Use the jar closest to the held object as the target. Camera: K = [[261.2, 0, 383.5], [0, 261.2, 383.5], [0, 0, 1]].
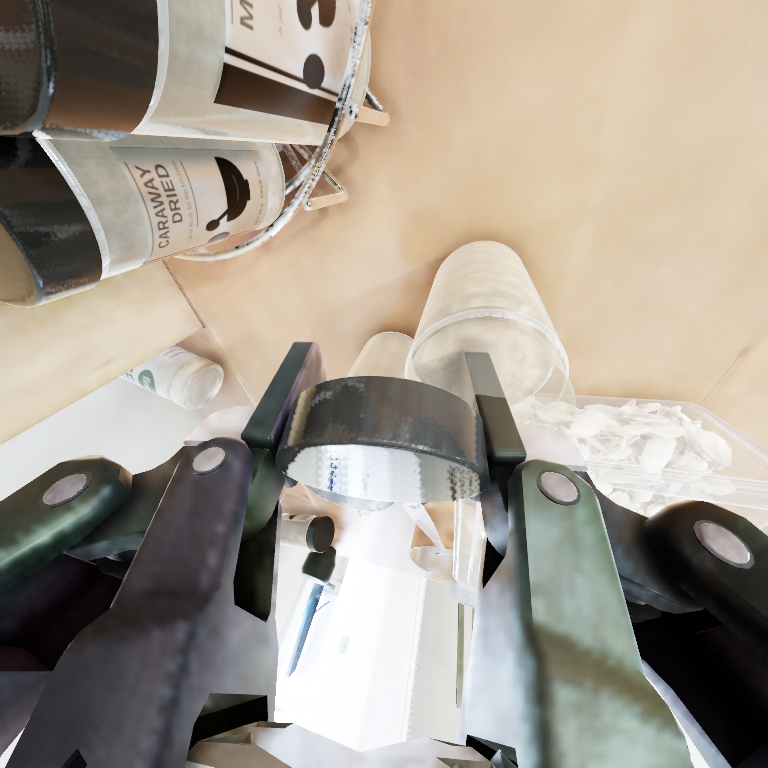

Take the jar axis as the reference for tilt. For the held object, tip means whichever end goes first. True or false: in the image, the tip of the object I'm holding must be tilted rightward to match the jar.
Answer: True
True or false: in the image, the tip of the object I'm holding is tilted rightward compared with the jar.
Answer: False
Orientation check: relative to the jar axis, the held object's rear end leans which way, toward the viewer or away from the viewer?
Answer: Away
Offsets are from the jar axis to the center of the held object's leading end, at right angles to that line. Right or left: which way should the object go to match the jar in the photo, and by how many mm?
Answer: Right, 21 mm
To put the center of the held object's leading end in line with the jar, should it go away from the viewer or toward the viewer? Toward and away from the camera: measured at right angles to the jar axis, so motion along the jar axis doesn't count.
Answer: Toward
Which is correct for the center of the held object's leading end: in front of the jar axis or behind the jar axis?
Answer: Behind
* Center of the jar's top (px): [479, 413]
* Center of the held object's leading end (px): [385, 429]
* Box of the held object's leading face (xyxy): [292, 374, 482, 459]
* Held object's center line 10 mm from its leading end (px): [381, 470]
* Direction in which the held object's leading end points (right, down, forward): [0.10, -0.83, 0.56]
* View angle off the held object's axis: 66°
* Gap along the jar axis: 9 mm
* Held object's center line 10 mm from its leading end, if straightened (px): [373, 464]
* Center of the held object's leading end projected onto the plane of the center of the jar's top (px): [394, 404]
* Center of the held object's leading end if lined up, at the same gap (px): [479, 442]
